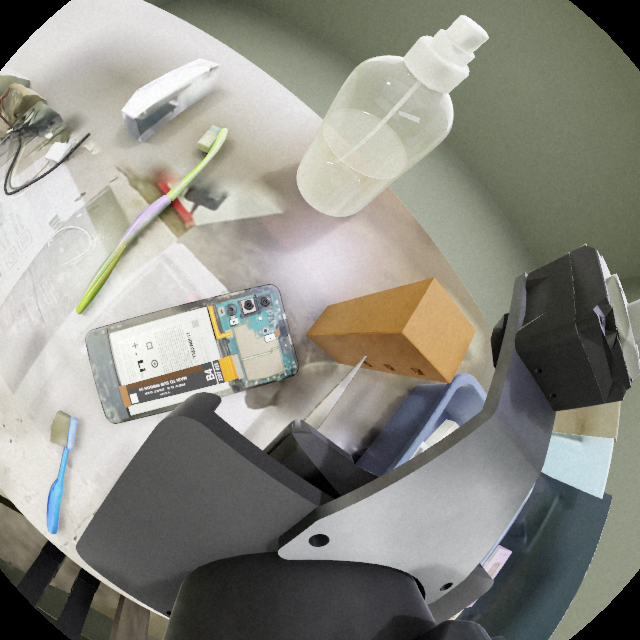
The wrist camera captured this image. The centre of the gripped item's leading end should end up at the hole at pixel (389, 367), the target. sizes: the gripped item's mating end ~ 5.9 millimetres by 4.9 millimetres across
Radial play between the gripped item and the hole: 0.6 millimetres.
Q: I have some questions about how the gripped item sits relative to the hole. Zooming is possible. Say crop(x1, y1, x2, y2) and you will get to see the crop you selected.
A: crop(340, 320, 440, 420)
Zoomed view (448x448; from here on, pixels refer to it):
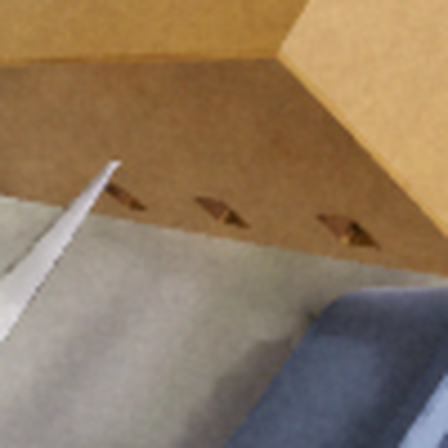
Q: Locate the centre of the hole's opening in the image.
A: [221, 212]
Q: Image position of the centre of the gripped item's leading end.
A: [114, 161]
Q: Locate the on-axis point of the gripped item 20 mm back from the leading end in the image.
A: [16, 286]
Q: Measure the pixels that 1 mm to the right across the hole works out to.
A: 7.8
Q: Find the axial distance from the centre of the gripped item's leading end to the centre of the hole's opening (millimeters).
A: 3.0 mm
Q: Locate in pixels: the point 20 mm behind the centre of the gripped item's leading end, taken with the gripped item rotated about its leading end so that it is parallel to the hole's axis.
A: [23, 291]
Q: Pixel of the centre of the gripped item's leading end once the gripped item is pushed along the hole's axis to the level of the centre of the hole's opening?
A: [127, 142]
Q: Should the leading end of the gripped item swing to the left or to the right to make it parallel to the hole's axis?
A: left
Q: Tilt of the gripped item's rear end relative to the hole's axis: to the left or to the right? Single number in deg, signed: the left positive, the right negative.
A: 3.2
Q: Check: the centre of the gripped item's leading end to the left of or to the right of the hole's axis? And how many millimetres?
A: left, 14.9 mm
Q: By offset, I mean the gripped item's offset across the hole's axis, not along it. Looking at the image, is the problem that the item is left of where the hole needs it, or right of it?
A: It's left of it.
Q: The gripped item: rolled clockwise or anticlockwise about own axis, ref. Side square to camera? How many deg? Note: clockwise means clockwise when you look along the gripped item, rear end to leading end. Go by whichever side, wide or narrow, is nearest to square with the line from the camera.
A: Hard to tell from this view: probably between 15.0° clockwise and 30.0° anticlockwise. A closer look or another angle would help.
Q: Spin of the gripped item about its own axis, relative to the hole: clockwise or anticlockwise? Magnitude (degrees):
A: Hard to tell from this view: somewhere between 1.0° clockwise and 45.0° anticlockwise. A closer look or another angle would help.
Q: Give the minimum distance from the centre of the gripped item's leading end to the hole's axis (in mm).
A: 15.1 mm
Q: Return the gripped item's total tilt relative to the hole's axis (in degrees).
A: 3.2°
